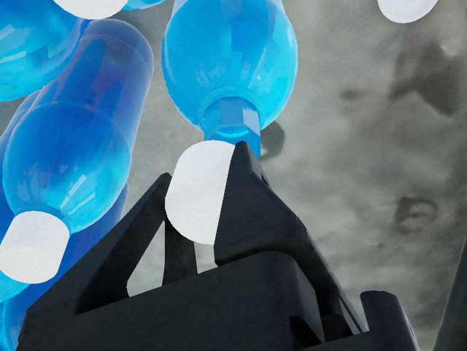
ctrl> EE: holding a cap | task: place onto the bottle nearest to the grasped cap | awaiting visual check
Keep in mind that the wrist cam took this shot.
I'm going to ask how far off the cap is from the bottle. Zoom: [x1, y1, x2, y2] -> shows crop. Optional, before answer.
[140, 50, 310, 220]
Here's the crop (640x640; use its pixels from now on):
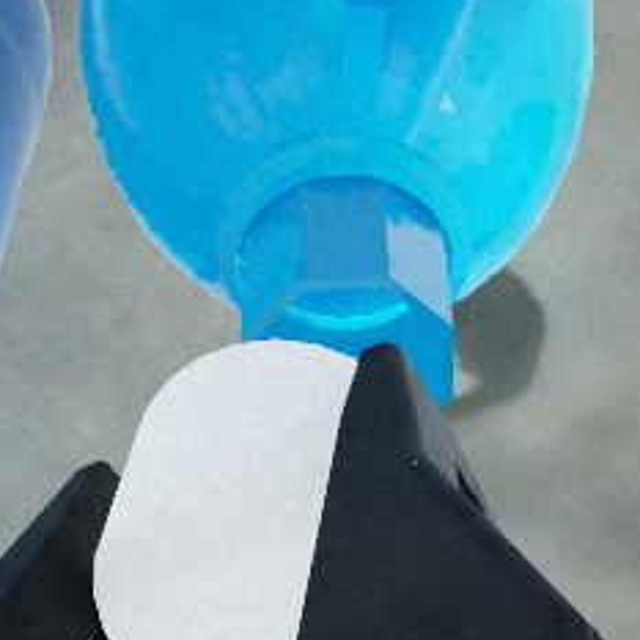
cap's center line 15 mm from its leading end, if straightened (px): (280, 573)
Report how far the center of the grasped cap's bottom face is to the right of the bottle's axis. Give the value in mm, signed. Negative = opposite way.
-7
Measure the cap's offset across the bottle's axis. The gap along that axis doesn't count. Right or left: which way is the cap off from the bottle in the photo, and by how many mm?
Left, 7 mm
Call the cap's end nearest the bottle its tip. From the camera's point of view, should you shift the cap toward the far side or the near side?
The far side
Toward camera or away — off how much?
2 mm toward the camera.
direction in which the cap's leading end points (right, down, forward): [0.06, -0.49, 0.87]
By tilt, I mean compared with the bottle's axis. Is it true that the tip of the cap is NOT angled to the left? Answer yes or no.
yes
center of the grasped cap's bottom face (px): (281, 475)
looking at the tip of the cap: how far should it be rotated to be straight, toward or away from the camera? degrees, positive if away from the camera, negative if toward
-9°
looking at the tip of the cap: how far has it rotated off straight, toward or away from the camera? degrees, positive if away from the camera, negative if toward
+9°
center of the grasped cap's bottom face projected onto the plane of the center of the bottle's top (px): (283, 355)
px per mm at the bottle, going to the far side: 7.3
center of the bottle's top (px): (348, 367)
